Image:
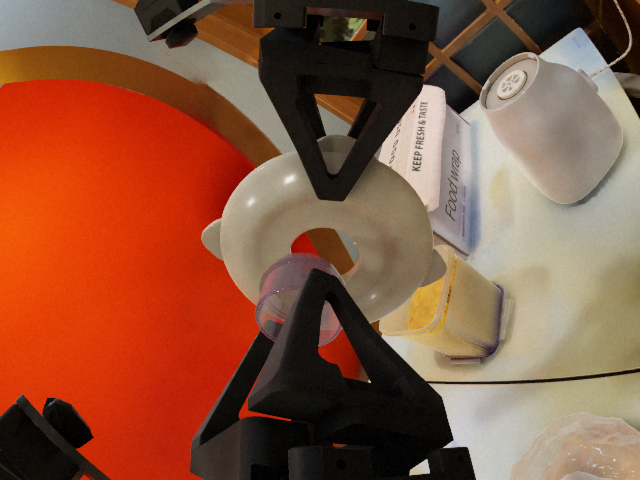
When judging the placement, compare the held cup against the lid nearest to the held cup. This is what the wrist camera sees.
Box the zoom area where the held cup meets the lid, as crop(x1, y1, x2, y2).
crop(150, 110, 460, 420)
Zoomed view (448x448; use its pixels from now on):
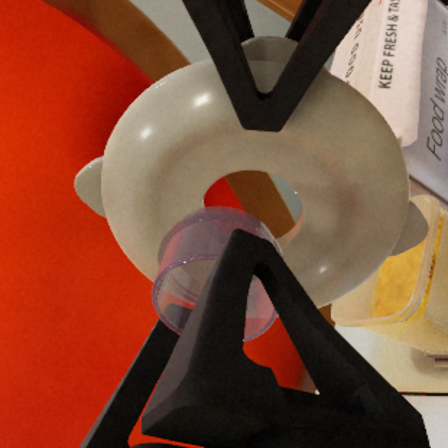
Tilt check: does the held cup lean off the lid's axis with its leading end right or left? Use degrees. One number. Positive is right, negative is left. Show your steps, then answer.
Leading end at [222, 249]
10 mm back along its center line: [219, 267]
If it were straight, that would be at [219, 267]
The difference has a component of 0.4 px right
At about 2.76 px/mm, that's 0.4 / 2.76 = 0.1 mm
Its rear end leans asin(0.1 / 10) = 1° that way, so its leading end points left
Final answer: -1
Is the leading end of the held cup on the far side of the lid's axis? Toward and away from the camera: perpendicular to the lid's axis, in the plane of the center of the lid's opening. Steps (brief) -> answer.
Leading end at [222, 249], lid at [251, 222]
Gap along the axis ≈ 24.5 mm
Pushed straight in, it lands at [229, 212]
Its miss has a component of 7.7 px towards the camera
Scale that way ≈ 1.9 px/mm
Offset = 7.7 / 1.9 = 4.1 mm
Final answer: No
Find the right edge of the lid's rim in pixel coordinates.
[355, 236]
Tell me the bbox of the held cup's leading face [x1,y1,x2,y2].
[170, 205, 275, 288]
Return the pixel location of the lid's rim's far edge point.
[239, 296]
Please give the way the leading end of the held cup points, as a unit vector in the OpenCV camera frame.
[0.06, -0.53, 0.85]
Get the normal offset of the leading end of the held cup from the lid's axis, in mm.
10.7
